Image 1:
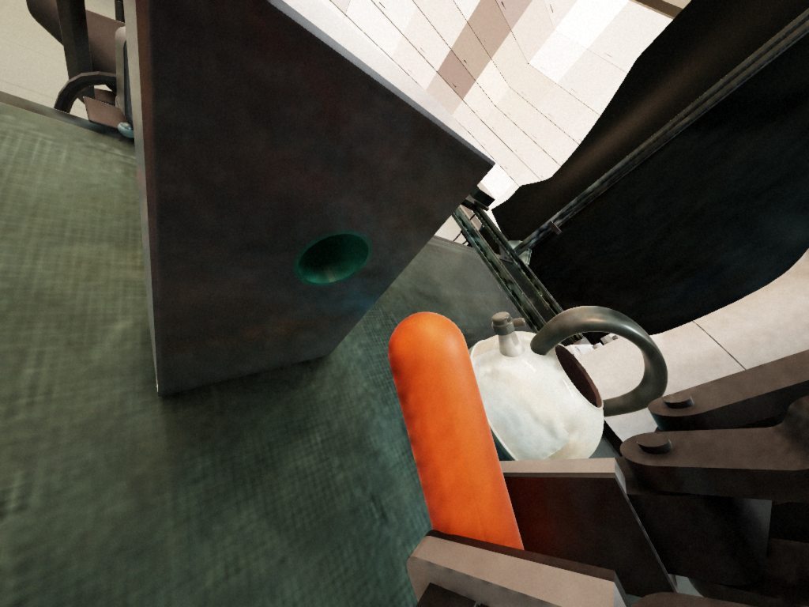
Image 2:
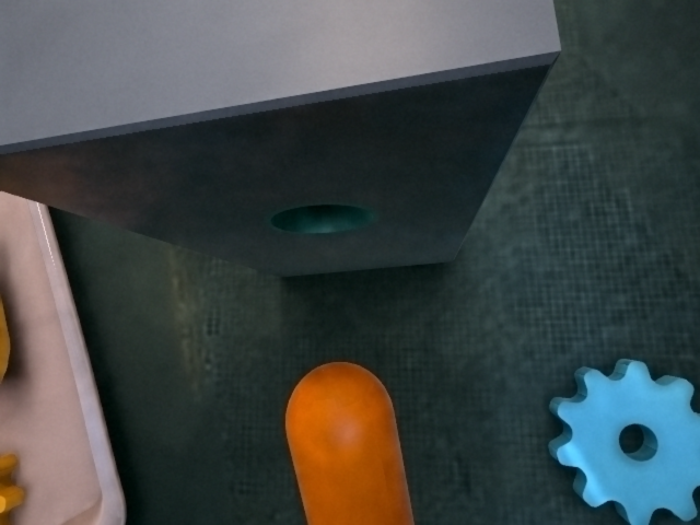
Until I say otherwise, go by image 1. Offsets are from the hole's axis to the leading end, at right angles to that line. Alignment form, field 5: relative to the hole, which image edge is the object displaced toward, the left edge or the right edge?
Right edge
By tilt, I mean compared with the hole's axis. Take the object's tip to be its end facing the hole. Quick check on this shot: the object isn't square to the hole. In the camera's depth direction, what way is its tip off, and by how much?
Toward the camera, 17°
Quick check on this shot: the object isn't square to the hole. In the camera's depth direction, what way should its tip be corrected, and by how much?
Away from the camera, 17°
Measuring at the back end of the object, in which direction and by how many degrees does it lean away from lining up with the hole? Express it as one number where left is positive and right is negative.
+13°
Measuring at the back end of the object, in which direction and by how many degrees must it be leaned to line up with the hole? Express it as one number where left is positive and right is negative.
-13°
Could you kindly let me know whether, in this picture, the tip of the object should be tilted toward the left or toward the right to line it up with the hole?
The tip should be tilted toward the left.
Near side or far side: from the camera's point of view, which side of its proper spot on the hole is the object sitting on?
Near side
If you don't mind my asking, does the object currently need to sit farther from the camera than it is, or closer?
farther
